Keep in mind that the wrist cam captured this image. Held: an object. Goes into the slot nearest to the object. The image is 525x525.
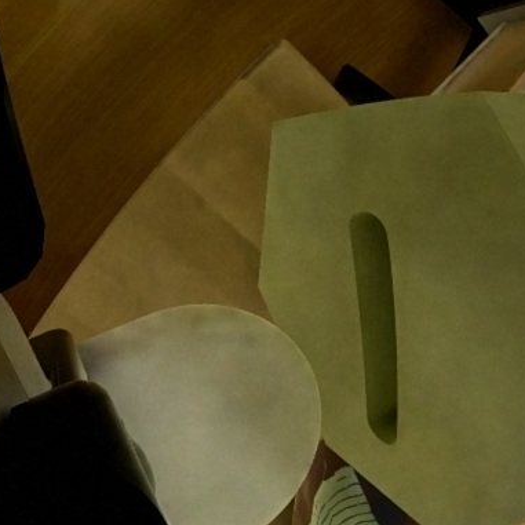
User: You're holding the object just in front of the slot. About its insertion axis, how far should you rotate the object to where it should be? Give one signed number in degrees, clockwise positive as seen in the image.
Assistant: +4°
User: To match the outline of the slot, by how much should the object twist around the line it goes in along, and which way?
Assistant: Clockwise, 4°.
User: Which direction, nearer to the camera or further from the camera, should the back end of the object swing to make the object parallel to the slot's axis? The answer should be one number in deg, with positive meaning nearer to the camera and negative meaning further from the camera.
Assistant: -1
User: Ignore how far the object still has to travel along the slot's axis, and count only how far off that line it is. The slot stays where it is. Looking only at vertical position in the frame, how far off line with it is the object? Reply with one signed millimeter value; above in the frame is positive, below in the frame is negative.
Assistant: -2.5 mm
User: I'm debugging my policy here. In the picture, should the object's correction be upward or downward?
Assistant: Upward
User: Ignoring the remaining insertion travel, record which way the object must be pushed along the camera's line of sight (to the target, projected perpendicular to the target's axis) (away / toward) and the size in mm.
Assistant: Toward, 4.8 mm
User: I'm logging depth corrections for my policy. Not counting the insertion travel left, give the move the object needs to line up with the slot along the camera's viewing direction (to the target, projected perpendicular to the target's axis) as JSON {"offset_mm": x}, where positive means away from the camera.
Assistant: {"offset_mm": -4.8}
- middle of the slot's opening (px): [378, 342]
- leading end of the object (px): [314, 389]
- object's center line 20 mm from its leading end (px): [223, 435]
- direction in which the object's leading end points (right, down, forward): [0.88, -0.39, 0.29]
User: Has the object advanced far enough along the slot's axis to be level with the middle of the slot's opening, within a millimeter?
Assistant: no
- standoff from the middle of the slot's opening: 14.9 mm
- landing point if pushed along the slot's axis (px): [372, 359]
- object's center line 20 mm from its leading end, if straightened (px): [222, 434]
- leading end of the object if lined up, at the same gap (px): [318, 372]
